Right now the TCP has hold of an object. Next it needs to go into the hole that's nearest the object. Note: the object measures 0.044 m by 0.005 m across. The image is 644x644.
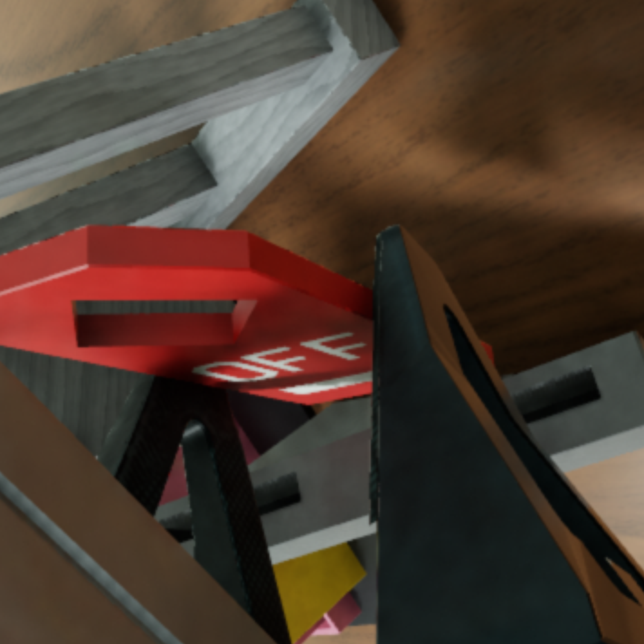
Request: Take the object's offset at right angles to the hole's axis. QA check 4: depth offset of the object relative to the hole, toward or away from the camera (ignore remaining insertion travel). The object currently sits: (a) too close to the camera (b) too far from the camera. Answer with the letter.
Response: b

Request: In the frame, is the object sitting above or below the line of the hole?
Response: Above

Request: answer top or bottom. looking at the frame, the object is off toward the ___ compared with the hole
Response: top

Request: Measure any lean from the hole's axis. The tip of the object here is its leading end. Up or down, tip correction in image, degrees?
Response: Down 3°

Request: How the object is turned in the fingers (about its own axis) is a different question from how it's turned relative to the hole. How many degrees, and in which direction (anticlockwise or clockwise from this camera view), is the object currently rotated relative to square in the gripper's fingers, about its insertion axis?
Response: 12°, clockwise

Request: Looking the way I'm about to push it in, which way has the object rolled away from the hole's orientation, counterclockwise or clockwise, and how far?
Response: Clockwise, 10°.

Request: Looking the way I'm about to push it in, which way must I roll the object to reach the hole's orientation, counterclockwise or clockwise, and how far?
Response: Counterclockwise, 10°.
